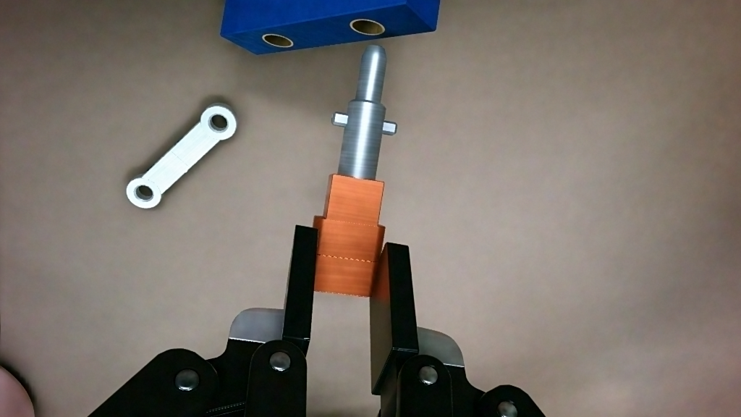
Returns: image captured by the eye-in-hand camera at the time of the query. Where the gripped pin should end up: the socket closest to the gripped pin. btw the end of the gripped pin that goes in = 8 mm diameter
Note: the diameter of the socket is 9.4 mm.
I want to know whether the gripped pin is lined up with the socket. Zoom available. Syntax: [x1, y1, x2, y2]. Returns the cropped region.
[300, 0, 450, 150]
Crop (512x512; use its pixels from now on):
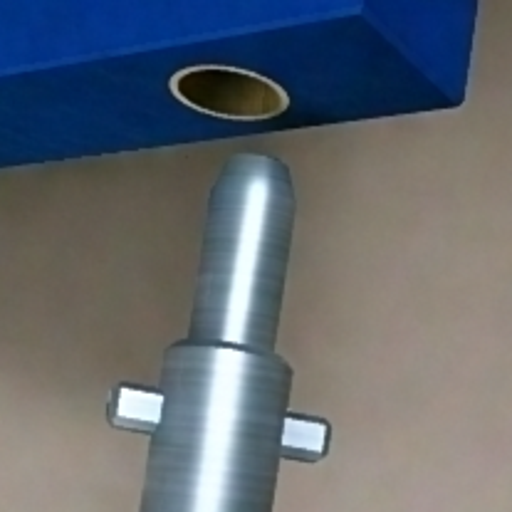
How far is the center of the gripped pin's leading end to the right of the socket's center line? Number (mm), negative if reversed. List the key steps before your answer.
Leading end at [258, 161], socket at [229, 93]
Gap along the axis ≈ 5.3 mm
Pushed straight in, it lands at [267, 105]
Its miss has a component of 39.6 px to the right
Scale that way ≈ 11.06 px/mm
Offset = 39.6 / 11.06 = 3.6 mm
Answer: 3.6
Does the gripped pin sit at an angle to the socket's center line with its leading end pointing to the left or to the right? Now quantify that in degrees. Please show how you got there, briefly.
Leading end at [258, 161]
30 mm back along its center line: [209, 489]
If it were straight, that would be at [210, 485]
The difference has a component of 0.4 px to the left
At about 11.08 px/mm, that's 0.4 / 11.08 = 0.0 mm
Its rear end leans asin(0.0 / 30) = 0° that way
Answer: 0 degrees
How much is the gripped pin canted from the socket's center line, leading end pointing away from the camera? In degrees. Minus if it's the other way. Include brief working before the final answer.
Leading end at [258, 161]
30 mm back along its center line: [209, 489]
If it were straight, that would be at [210, 485]
The difference has a component of 5.7 px further from the camera
At about 2.15 px/mm, that's 5.7 / 2.15 = 2.7 mm
Its rear end leans asin(2.7 / 30) = 5° that way, so its leading end points nearer to the camera
Answer: -5
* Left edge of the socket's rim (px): [177, 84]
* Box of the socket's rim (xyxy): [177, 69, 280, 116]
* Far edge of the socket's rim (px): [226, 114]
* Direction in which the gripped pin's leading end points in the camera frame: [0.15, -0.99, -0.02]
